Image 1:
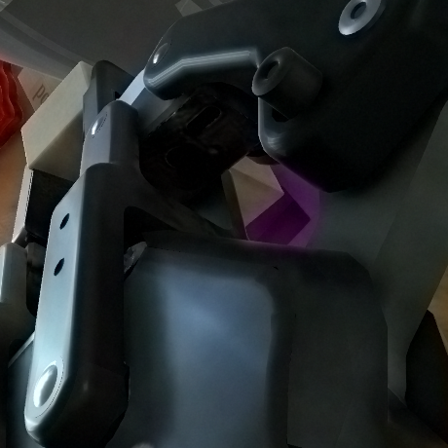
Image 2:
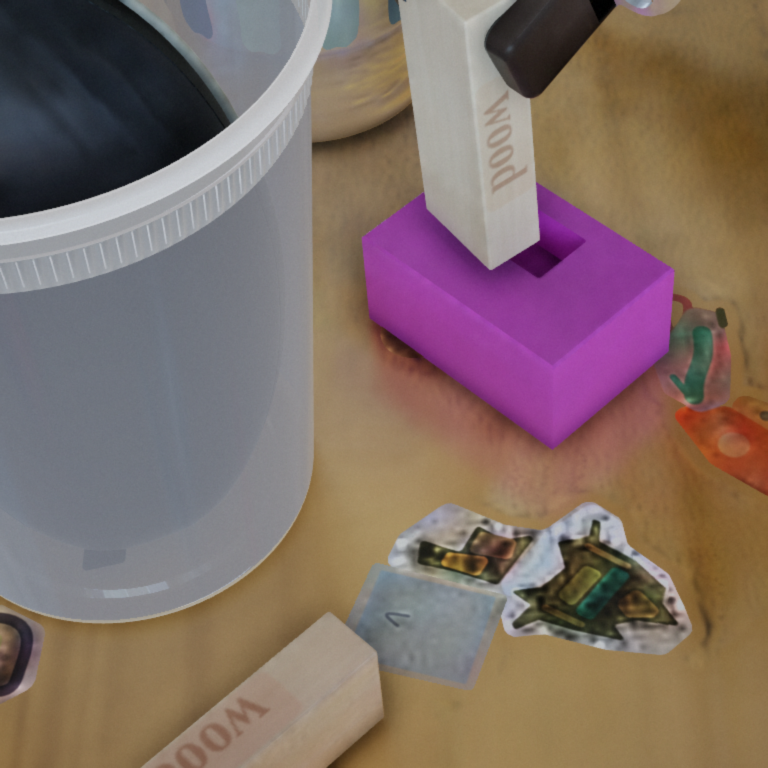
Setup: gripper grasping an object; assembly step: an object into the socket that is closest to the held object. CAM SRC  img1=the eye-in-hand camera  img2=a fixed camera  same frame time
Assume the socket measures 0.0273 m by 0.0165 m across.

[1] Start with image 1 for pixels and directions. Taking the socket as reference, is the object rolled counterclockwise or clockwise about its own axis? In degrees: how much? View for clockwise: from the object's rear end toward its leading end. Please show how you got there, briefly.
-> Across its leading end, its midline runs from (218, 225) to (276, 176)
Matched to the socket, that would run from (221, 230) to (273, 172)
So it's rolled about 10° clockwise
Final answer: 10° clockwise
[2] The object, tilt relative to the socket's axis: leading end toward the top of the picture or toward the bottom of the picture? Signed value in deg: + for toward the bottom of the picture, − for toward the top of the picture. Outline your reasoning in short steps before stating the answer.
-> Leading end at (246, 201)
50 mm back along its center line: (131, 150)
If it were straight, that would be at (138, 157)
The difference has a component of 5.3 px toward the top of the picture
At about 3.87 px/mm, that's 5.3 / 3.87 = 1.4 mm
Its rear end leans asin(1.4 / 50) = 2° that way, so its leading end points toward the bottom of the picture
Final answer: 2
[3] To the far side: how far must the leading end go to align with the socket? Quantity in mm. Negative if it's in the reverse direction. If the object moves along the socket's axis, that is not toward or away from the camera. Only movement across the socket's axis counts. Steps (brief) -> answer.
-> Image 1: leading end at (246, 201), socket at (267, 232)
Image 2: leading end at (482, 224), socket at (520, 231)
Let g be the gap along the axis, d the offset away from image 1's camera, and s the offset downward in image 1
s ≈ -6.9 mm
In image 1 it looks 9.3 mm out along the axis: 0.56 g + 0.83 d + 0.03 s = 9.3
In image 2 it looks 1.7 mm out along the axis: 0.7 g - 0.68 d - 0.21 s = 1.7
Solving: g = 6.9 mm, d = 6.8 mm
Final answer: -6.8
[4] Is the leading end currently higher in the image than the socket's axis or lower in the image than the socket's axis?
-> Higher
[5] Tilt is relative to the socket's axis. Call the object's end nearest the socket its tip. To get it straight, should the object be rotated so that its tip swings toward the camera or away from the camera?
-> Away from the camera
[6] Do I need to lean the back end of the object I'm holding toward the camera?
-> Yes.
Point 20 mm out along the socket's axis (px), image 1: (231, 220)
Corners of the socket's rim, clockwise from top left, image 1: (281, 184), (311, 219), (252, 281), (226, 244)
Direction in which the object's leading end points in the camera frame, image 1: [0.71, 0.33, 0.63]
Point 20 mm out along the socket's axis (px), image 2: (519, 169)
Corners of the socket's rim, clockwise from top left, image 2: (453, 222), (501, 186), (587, 240), (538, 278)
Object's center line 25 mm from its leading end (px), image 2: (474, 149)
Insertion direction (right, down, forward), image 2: [0.06, 0.65, 0.76]
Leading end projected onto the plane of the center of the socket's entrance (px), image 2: (483, 245)
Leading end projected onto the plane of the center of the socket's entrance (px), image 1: (258, 206)
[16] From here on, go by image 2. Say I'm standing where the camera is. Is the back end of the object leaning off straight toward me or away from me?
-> Toward
